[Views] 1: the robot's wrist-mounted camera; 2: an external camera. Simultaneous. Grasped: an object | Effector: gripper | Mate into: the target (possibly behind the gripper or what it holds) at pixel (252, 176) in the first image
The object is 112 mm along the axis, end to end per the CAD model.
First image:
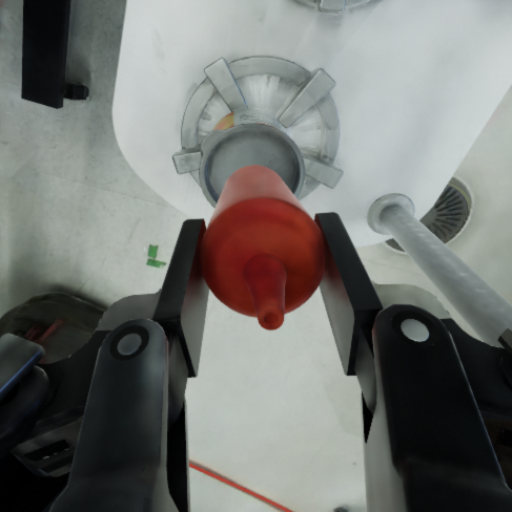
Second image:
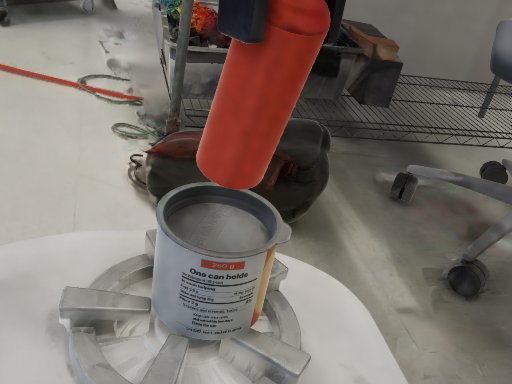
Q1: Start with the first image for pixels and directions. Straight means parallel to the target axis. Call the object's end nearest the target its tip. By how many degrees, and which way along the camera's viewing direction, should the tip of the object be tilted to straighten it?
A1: 13° toward the camera
